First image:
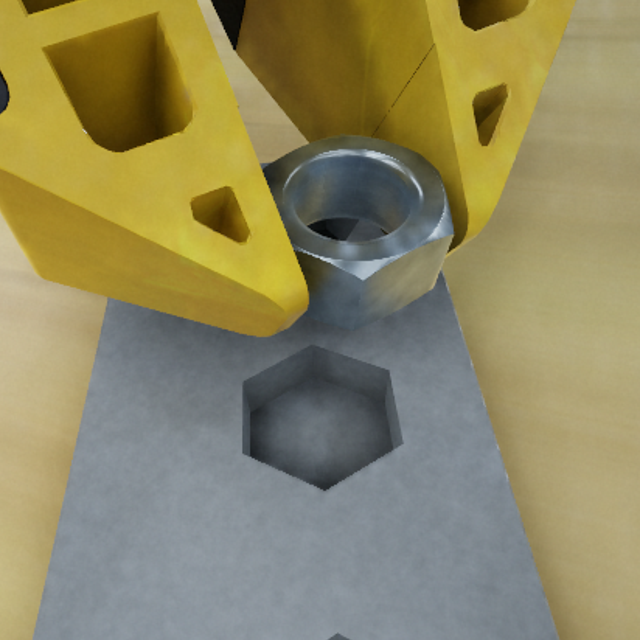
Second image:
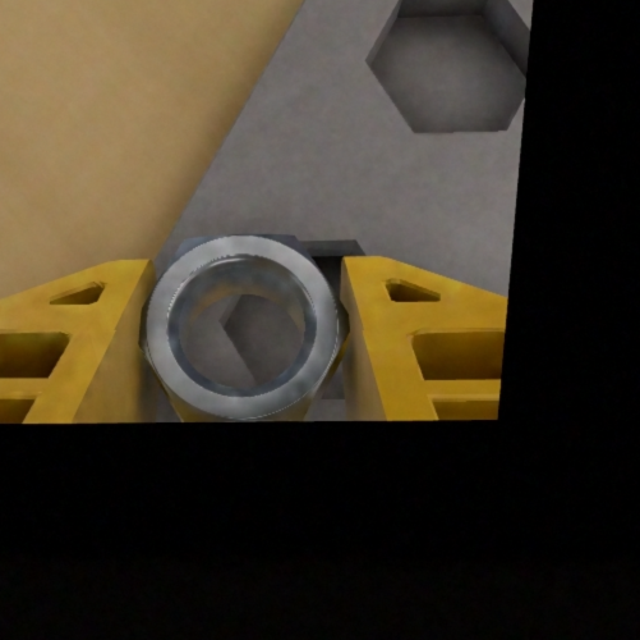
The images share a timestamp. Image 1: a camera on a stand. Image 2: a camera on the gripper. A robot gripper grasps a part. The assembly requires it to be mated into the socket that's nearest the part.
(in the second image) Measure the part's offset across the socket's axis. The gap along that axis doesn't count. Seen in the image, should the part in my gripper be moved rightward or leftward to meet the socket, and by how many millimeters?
Rightward, 9.8 mm

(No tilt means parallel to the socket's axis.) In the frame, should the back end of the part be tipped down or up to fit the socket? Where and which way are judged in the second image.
down

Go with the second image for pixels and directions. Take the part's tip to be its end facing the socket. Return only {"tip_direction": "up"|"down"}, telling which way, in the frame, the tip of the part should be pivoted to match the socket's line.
{"tip_direction": "up"}

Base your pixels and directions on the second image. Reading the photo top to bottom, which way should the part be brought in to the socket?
Toward the top
